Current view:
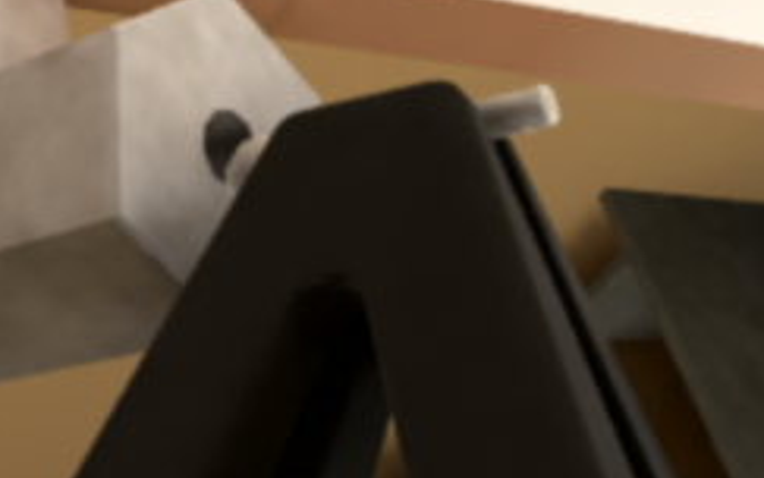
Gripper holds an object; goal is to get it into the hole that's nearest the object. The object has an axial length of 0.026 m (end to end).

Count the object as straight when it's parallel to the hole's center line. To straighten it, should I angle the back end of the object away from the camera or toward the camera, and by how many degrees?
Toward the camera, 4 degrees

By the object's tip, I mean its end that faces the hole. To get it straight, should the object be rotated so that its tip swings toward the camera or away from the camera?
Away from the camera

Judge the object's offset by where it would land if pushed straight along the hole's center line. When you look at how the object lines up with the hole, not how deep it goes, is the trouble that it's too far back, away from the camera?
No

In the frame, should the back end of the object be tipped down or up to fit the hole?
up

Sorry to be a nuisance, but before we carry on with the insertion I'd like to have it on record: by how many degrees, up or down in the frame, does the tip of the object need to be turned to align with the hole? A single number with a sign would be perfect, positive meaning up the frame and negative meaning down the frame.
-2°

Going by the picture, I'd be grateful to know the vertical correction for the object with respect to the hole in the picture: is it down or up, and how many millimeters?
Up, 2.6 mm
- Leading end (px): (238, 181)
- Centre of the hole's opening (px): (231, 149)
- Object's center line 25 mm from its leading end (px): (539, 109)
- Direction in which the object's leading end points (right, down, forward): [-0.86, 0.24, 0.44]
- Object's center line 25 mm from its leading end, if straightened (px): (524, 99)
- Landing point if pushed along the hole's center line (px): (207, 190)
